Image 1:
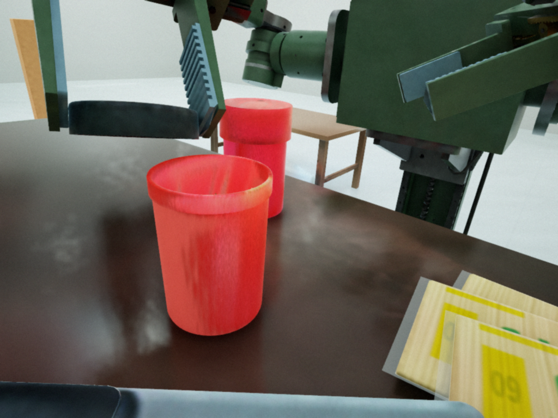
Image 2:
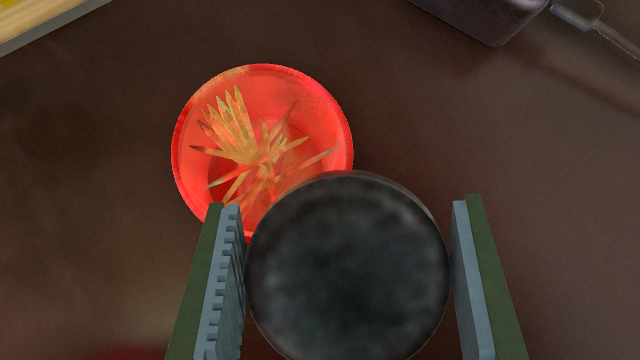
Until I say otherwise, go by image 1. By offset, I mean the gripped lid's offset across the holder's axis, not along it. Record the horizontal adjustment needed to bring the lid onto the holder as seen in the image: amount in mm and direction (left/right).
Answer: 28.8 mm right
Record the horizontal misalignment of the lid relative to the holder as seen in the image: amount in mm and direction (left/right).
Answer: 28.8 mm left
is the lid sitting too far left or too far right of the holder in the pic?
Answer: too far left
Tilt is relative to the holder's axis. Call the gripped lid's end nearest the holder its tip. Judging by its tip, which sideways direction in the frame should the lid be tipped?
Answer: Right
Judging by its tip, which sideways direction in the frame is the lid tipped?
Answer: Left
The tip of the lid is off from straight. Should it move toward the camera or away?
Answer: away
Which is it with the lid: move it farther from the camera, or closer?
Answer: Move it closer to the camera, 26.1 mm.
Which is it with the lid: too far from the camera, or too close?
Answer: Too far from the camera, 26.1 mm.
